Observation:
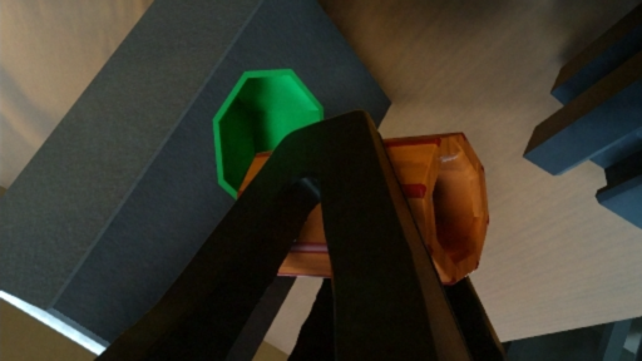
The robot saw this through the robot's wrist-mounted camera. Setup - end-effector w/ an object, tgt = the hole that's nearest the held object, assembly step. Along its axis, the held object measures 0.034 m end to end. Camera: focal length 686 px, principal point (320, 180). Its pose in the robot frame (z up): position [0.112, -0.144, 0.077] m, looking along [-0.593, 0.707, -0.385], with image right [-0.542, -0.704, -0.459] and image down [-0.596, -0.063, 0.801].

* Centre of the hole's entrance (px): (274, 142)
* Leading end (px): (279, 209)
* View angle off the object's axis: 50 degrees
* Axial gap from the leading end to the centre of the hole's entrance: 3.9 mm
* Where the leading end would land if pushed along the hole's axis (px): (265, 207)
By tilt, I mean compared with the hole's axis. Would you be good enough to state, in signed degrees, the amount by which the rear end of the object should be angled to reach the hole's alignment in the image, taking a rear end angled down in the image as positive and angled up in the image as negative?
+6°
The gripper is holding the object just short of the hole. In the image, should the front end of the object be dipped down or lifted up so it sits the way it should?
up
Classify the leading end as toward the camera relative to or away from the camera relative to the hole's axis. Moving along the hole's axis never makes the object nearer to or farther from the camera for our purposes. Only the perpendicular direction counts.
Toward
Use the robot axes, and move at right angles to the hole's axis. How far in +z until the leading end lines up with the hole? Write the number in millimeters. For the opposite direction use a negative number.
-10.2
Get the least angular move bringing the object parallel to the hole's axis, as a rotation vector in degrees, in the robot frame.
[-10, 0, 3]
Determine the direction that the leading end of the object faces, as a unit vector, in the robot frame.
[0.06, 0.98, 0.17]
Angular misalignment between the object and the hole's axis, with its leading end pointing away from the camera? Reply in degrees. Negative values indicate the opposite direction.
-8
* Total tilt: 10 degrees
